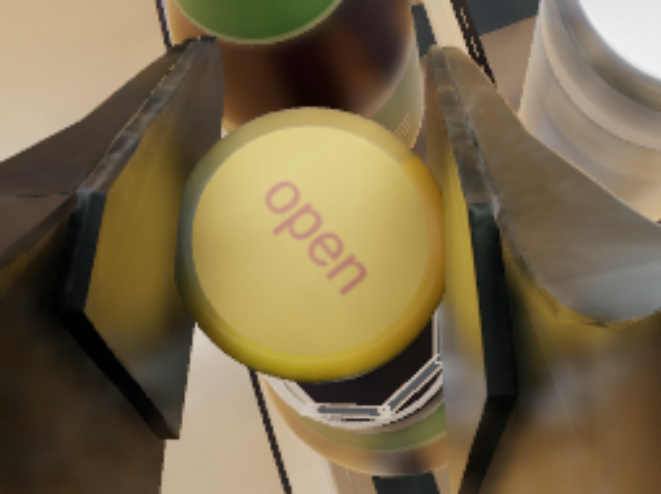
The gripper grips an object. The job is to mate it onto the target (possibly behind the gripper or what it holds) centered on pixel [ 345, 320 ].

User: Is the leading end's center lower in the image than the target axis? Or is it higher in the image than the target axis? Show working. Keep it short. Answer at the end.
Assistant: Leading end at (314, 254), target at (345, 320)
Gap along the axis ≈ 2.3 mm
Pushed straight on, it lands at (317, 257)
Its miss has a component of 62.9 px up in the image
Scale that way ≈ 7.69 px/mm
Offset = 62.9 / 7.69 = 8.2 mm
So: Higher
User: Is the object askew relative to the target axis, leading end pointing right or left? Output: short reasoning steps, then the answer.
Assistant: Leading end at (314, 254)
10 mm back along its center line: (310, 243)
If it were straight, that would be at (303, 244)
The difference has a component of 7.7 px right
At about 8.55 px/mm, that's 7.7 / 8.55 = 0.9 mm
Its back end leans asin(0.9 / 10) = 5° that way, so its leading end points left
So: Left
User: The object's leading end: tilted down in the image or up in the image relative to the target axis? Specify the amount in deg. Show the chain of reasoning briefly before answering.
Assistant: Leading end at (314, 254)
10 mm back along its center line: (310, 243)
If it were straight, that would be at (303, 244)
The difference has a component of 1.1 px up in the image
At about 8.37 px/mm, that's 1.1 / 8.37 = 0.1 mm
Its back end leans asin(0.1 / 10) = 1° that way, so its leading end points down in the image
So: Down, 1°
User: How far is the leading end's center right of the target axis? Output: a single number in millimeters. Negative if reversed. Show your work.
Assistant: Leading end at (314, 254), target at (345, 320)
Gap along the axis ≈ 2.3 mm
Pushed straight on, it lands at (317, 257)
Its miss has a component of 28.8 px left
Scale that way ≈ 7.89 px/mm
Offset = 28.8 / 7.89 = 3.7 mm
So: -3.7
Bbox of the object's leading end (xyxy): [184, 130, 446, 383]
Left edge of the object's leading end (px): (184, 249)
